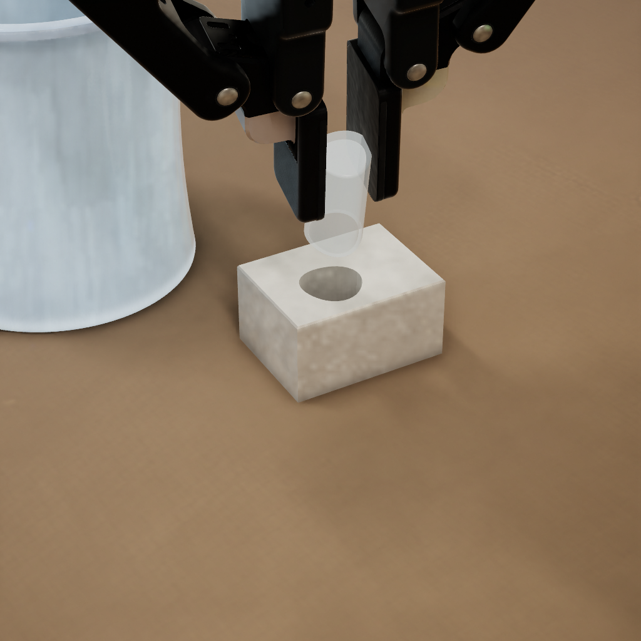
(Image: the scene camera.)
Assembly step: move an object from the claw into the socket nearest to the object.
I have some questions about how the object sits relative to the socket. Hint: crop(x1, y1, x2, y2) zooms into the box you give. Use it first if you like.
crop(130, 60, 480, 410)
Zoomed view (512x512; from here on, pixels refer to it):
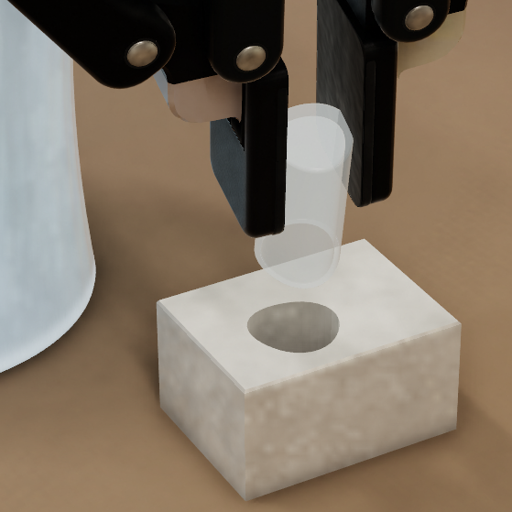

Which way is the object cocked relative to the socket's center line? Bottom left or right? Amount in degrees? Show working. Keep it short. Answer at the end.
Bottom at (298, 252)
30 mm back along its center line: (310, 149)
If it were straight, that would be at (299, 105)
The difference has a component of 11.0 px right
At about 5.82 px/mm, that's 11.0 / 5.82 = 1.9 mm
Its upper end leans asin(1.9 / 30) = 4° that way, so its bottom points left
Final answer: 4° left

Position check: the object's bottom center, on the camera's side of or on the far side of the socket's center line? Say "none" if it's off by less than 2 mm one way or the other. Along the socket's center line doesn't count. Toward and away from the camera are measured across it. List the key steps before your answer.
Bottom at (298, 252), socket at (295, 326)
Gap along the axis ≈ 16.0 mm
Pushed straight in, it lands at (298, 326)
Its miss has a component of 0.4 px towards the camera
Scale that way ≈ 2.99 px/mm
Offset = 0.4 / 2.99 = 0.1 mm
Final answer: none

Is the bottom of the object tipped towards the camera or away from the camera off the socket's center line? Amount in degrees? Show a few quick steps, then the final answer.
If it were straight, the object would be seen about 58° from end-on
It's seen about 36° from end-on
Its upper end leans 58 - 36 = 22° towards the camera, so its bottom points away from the camera
Final answer: 22° away
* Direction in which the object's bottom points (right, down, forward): [-0.06, 0.54, 0.84]
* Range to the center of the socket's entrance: 44.7 cm
